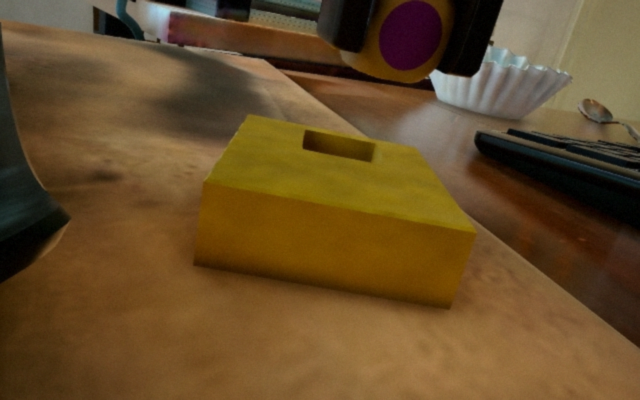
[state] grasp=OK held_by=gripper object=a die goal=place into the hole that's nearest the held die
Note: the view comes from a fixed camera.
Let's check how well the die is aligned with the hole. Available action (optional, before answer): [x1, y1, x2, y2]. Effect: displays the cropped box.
[220, 0, 530, 310]
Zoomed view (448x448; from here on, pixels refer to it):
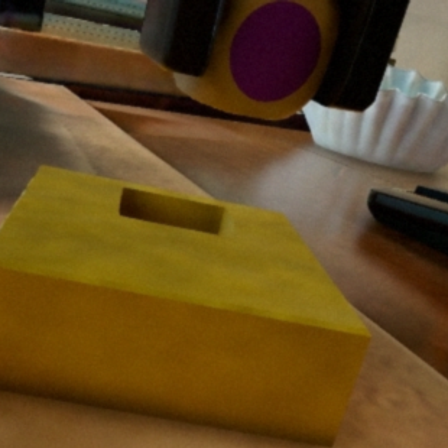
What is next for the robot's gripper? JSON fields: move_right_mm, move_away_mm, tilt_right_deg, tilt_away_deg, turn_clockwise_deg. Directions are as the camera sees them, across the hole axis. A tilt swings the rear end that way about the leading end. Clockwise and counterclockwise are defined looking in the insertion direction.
{"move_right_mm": -5.3, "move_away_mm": 5.3, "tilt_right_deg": -3, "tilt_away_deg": 7, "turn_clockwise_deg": 15}
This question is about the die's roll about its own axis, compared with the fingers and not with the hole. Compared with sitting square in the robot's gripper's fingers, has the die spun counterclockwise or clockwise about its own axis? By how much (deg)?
counterclockwise, 6°
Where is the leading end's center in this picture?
[232, 100]
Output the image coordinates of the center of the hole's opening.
[176, 211]
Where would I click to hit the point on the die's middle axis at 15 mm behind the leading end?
[259, 10]
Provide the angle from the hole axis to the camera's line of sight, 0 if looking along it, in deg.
76°
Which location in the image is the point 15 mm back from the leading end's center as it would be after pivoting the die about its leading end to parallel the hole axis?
[255, 8]
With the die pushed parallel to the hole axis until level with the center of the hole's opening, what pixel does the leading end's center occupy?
[202, 224]
